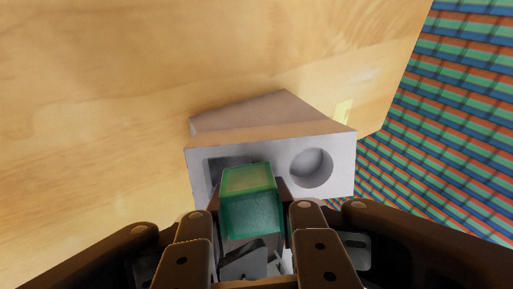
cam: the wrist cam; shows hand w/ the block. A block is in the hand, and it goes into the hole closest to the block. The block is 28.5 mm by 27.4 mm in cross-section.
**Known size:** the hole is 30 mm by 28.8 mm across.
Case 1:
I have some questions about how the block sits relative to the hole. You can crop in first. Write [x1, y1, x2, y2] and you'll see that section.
[180, 100, 330, 250]
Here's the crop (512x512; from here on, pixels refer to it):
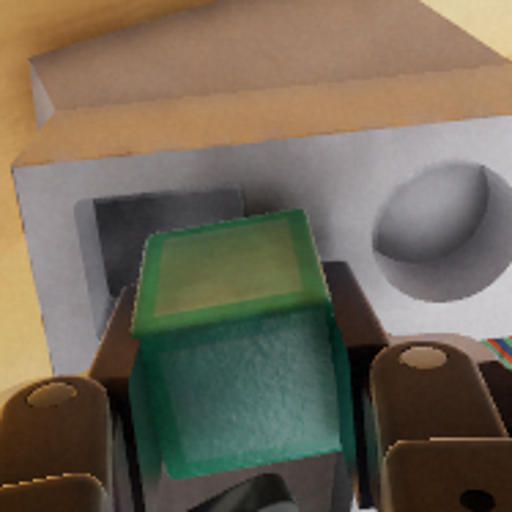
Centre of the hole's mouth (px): (166, 265)
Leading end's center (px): (238, 285)
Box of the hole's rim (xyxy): [71, 182, 255, 343]
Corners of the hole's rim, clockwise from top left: (71, 200), (240, 182), (255, 324), (97, 343)
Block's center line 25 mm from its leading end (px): (244, 377)
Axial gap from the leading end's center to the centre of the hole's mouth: 3.3 mm
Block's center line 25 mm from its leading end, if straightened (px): (244, 365)
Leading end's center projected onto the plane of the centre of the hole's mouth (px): (237, 276)
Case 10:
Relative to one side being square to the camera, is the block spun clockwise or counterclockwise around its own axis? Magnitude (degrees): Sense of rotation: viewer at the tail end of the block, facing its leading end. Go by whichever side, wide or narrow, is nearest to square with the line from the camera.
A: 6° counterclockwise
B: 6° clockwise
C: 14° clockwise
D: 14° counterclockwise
A
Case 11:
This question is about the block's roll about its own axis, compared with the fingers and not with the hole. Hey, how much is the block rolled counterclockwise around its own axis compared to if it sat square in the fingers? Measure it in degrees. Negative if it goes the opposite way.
5
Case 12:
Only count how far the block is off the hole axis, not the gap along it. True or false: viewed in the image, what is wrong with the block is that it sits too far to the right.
True
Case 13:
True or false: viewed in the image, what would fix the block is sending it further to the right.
False
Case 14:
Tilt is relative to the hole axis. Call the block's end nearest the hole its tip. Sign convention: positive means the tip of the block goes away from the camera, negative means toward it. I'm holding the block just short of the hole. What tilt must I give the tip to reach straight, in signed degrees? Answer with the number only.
5
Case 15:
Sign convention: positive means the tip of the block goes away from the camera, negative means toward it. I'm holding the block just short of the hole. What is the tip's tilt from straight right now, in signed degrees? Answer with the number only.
-5
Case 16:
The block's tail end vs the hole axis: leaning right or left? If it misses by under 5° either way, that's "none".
none
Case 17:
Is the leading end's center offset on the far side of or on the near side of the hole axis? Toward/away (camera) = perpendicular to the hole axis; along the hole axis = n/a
Far side
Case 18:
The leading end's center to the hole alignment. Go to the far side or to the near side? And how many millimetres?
Near side, 2.2 mm
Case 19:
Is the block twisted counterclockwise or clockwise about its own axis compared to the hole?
Counterclockwise
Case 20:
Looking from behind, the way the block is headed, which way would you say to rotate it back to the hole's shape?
Clockwise.
